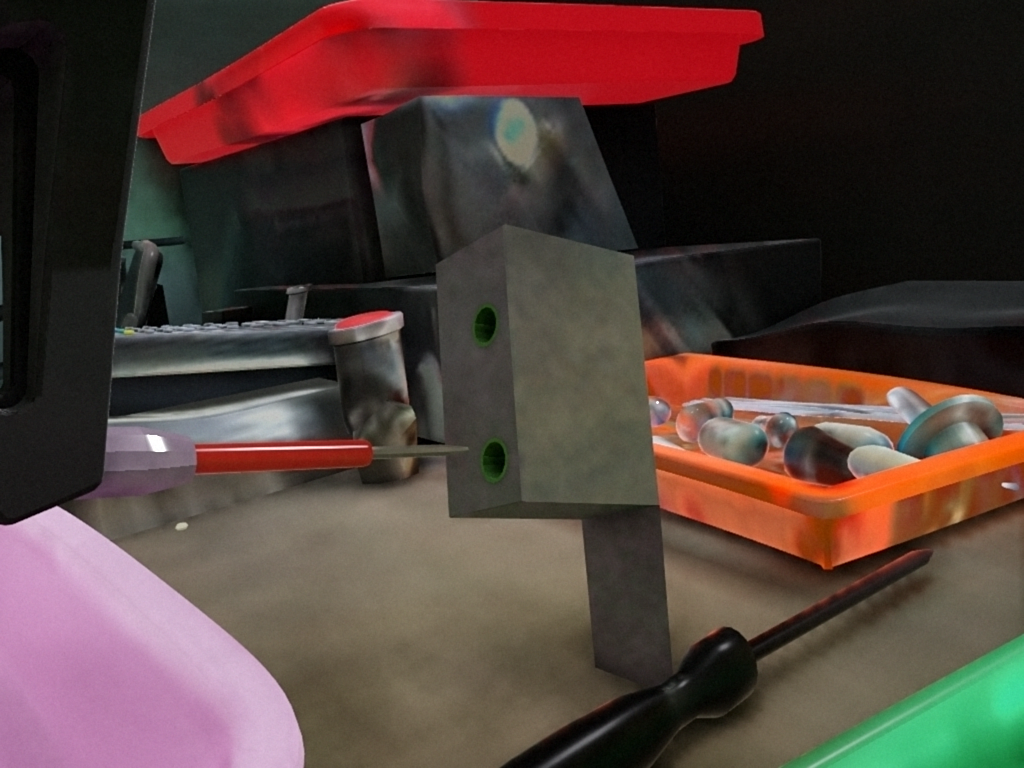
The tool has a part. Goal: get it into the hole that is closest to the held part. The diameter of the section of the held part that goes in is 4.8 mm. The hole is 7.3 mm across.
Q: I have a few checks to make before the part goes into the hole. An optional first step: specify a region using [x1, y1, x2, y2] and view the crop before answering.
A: [330, 380, 550, 600]
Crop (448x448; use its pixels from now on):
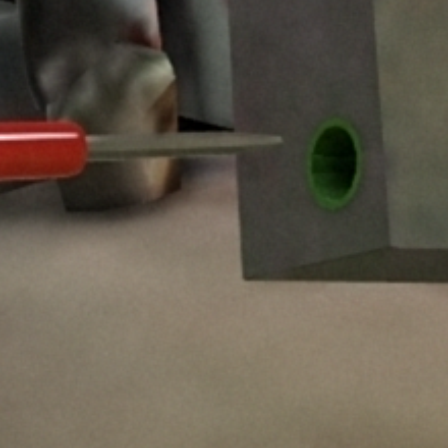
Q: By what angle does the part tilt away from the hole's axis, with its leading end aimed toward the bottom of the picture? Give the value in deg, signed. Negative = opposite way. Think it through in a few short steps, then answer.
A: Leading end at [279, 141]
20 mm back along its center line: [94, 148]
If it were straight, that would be at [94, 129]
The difference has a component of 18.6 px toward the bottom of the picture
At about 11.41 px/mm, that's 18.6 / 11.41 = 1.6 mm
Its tail end leans asin(1.6 / 20) = 5° that way, so its leading end points toward the top of the picture
=> -5
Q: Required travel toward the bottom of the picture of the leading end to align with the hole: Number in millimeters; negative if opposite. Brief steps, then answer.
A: Leading end at [279, 141], hole at [333, 163]
Gap along the axis ≈ 6.1 mm
Pushed straight in, it lands at [331, 145]
Its miss has a component of 18.2 px toward the top of the picture
Scale that way ≈ 10.46 px/mm
Offset = 18.2 / 10.46 = 1.7 mm
=> 1.7
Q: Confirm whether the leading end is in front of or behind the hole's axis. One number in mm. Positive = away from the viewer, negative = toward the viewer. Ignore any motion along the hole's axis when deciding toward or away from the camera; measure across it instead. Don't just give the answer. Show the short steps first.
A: Leading end at [279, 141], hole at [333, 163]
Gap along the axis ≈ 6.1 mm
Pushed straight in, it lands at [331, 145]
Its miss has a component of 3.7 px away from the viewer
Scale that way ≈ 6.25 px/mm
Offset = 3.7 / 6.25 = 0.6 mm
=> 0.6
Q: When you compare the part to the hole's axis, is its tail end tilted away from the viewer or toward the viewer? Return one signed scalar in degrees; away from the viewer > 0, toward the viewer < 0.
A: -1
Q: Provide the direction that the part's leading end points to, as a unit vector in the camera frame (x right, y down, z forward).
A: [0.78, 0.01, 0.62]
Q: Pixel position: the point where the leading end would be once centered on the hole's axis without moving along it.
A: [281, 160]
